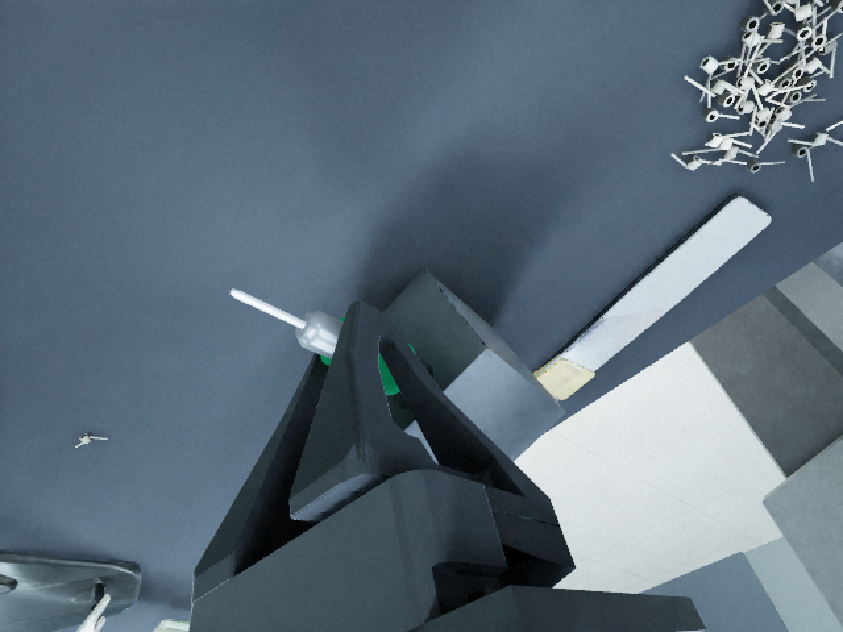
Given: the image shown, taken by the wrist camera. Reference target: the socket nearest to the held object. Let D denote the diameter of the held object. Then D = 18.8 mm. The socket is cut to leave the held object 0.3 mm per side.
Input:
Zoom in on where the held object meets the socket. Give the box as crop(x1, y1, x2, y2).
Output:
crop(210, 200, 470, 460)
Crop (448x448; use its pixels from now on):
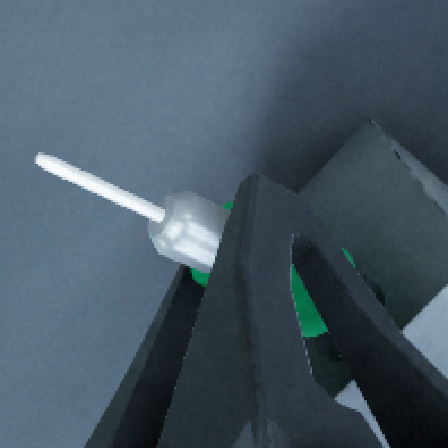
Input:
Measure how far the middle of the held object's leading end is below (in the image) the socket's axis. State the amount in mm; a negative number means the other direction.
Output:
-1.7
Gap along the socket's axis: 9.4 mm
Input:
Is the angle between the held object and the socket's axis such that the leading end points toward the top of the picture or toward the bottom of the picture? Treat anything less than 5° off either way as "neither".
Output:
Up
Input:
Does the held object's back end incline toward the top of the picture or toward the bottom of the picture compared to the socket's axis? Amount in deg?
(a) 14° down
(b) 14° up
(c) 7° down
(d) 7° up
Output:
c
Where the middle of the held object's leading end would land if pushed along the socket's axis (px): (357, 314)
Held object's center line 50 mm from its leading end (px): (105, 189)
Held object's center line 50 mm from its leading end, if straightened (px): (122, 155)
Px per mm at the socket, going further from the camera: 2.9
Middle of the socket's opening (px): (348, 317)
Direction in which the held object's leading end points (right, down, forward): [0.71, 0.41, 0.58]
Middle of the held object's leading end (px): (326, 293)
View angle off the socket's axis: 53°
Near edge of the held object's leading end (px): (351, 309)
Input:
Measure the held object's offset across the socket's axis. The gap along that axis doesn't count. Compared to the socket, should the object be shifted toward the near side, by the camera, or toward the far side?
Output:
Toward the far side, 2.1 mm.
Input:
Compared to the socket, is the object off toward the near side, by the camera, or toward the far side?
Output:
Toward the near side, 2.1 mm.
